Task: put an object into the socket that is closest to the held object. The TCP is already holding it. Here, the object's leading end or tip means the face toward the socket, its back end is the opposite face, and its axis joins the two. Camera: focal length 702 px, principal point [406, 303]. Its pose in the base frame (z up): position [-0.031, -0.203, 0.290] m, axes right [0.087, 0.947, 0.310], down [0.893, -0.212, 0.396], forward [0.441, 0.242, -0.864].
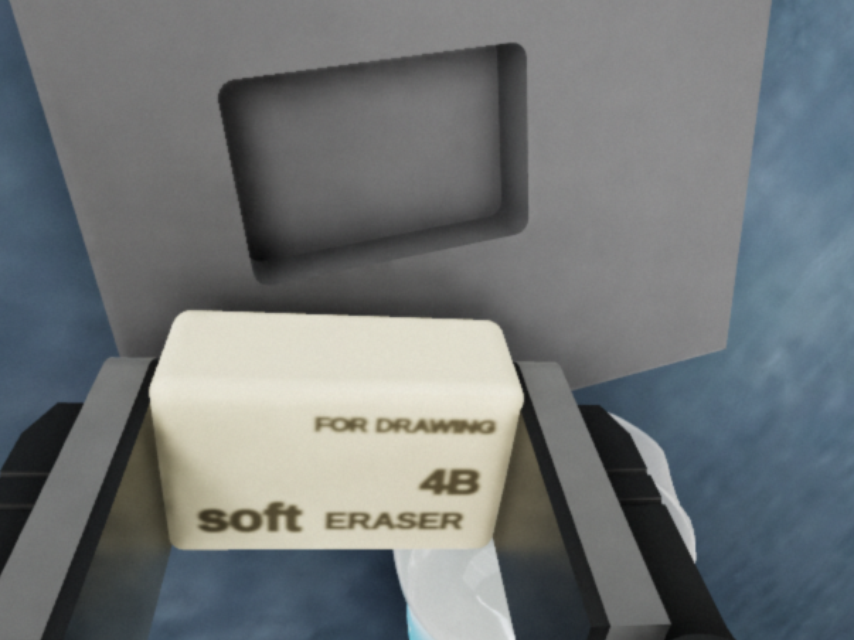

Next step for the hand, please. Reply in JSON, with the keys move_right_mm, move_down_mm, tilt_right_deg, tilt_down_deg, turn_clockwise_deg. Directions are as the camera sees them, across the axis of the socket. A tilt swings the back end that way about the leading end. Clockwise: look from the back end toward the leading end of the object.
{"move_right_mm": 11.1, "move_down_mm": -26.5, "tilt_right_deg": 13, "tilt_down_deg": -7, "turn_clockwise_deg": -9}
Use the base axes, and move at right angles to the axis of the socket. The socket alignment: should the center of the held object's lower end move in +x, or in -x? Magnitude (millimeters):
-x, 25.3 mm
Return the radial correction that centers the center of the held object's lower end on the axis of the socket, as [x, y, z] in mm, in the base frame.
[-25.3, 13.5, 0.0]
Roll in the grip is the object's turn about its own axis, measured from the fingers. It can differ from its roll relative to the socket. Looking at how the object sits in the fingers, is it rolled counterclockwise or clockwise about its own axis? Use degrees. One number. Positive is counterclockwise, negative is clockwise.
-1
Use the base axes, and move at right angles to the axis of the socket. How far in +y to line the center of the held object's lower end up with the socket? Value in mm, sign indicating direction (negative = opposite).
13.5
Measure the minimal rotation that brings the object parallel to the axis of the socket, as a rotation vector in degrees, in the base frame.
[-14, -6, 0]
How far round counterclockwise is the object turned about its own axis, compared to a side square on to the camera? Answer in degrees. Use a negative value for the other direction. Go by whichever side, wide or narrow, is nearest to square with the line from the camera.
-2
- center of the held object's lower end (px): [338, 391]
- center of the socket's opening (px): [389, 165]
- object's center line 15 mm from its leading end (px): [338, 474]
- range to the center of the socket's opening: 9.8 cm
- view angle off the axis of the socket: 21°
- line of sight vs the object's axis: 39°
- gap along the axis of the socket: 12.4 mm
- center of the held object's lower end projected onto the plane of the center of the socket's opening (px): [319, 349]
